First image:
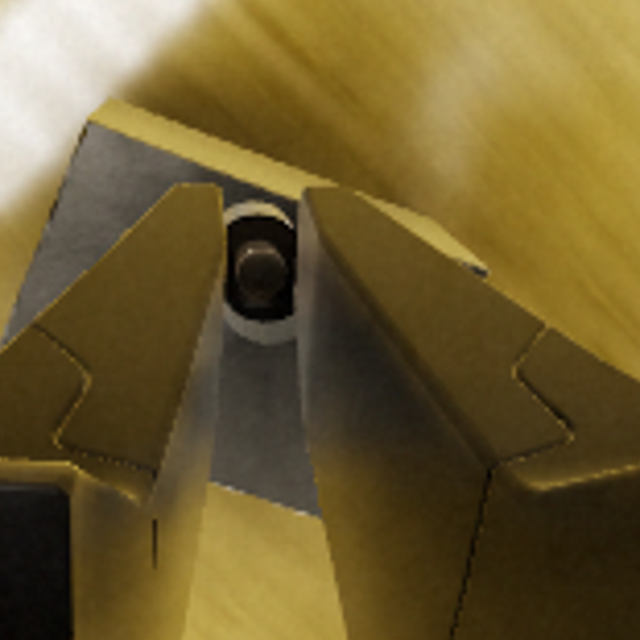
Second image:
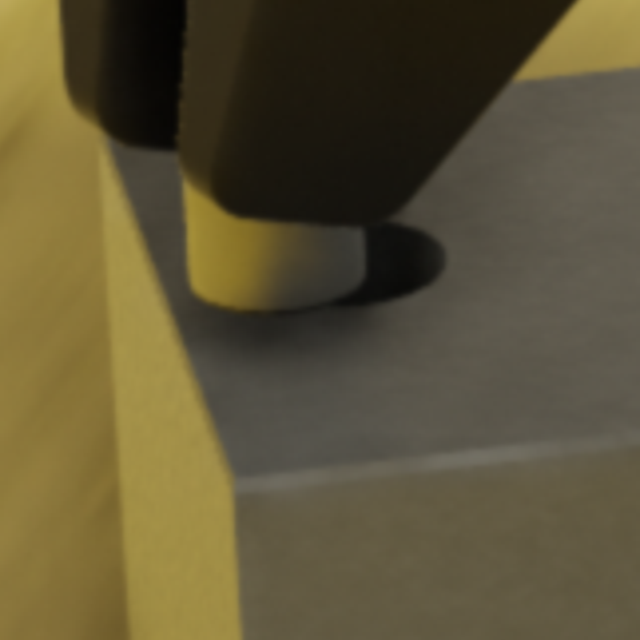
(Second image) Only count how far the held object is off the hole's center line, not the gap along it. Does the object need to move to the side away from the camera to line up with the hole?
Yes
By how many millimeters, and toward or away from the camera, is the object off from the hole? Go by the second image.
4 mm toward the camera.
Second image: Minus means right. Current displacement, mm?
3 mm
